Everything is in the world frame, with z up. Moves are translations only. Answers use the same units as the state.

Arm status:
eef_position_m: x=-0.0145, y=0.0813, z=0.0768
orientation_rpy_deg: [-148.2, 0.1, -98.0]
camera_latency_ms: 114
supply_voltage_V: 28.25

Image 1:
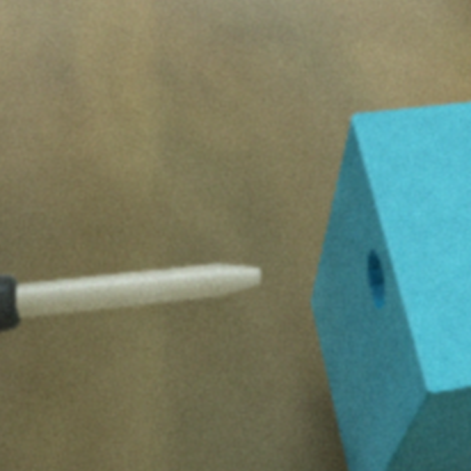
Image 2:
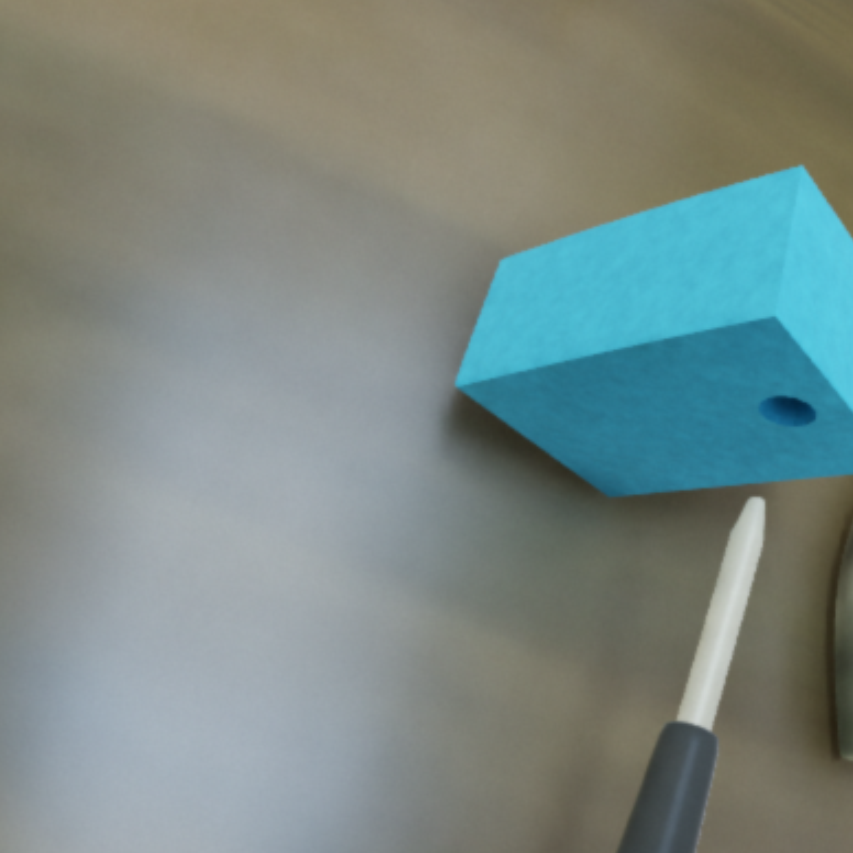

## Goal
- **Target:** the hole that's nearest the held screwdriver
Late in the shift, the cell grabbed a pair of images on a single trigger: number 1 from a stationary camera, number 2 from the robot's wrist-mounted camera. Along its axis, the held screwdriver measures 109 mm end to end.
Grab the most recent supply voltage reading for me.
28.25 V
